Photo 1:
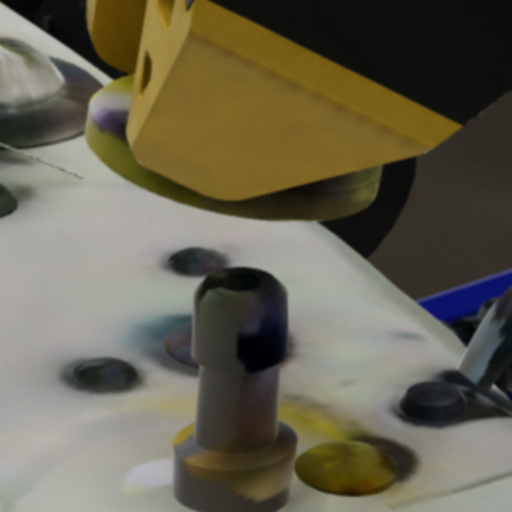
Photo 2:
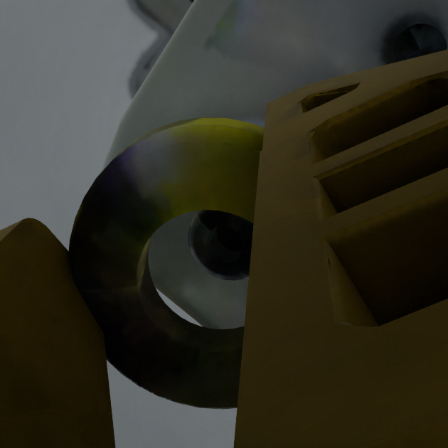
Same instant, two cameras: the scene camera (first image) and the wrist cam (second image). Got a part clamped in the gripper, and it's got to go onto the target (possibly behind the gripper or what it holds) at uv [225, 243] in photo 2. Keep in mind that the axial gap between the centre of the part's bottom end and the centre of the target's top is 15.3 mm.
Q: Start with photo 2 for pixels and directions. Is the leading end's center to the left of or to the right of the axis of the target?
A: right

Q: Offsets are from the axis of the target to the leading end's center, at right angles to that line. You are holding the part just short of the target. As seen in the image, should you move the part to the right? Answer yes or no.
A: No

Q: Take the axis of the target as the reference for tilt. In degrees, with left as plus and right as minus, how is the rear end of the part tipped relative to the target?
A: -5°

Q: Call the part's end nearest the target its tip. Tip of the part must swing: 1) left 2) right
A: 2

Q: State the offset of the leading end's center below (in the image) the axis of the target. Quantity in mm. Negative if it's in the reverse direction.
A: -2

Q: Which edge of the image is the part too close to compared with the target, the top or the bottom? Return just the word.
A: top

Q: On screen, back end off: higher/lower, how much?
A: Lower, 9°

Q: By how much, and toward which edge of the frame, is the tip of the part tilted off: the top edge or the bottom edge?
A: 9° toward the top edge
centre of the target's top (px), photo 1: (239, 281)
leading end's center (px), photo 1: (230, 163)
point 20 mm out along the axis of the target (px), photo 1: (239, 136)
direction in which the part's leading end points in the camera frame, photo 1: [-0.19, 0.88, 0.43]
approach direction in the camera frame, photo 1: [-0.02, 0.88, 0.47]
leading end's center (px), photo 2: (214, 262)
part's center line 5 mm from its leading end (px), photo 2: (209, 281)
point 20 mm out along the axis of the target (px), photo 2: (192, 286)
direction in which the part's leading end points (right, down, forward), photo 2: [0.14, -0.32, 0.94]
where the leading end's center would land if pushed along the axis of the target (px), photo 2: (236, 233)
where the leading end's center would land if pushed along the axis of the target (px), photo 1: (230, 274)

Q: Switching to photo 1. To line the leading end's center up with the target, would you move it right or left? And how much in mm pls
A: right, 1 mm

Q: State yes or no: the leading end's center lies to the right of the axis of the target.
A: no

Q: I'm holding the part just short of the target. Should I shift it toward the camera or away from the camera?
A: I should shift it toward the camera.

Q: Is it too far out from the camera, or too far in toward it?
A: Too far out from the camera, 2 mm.
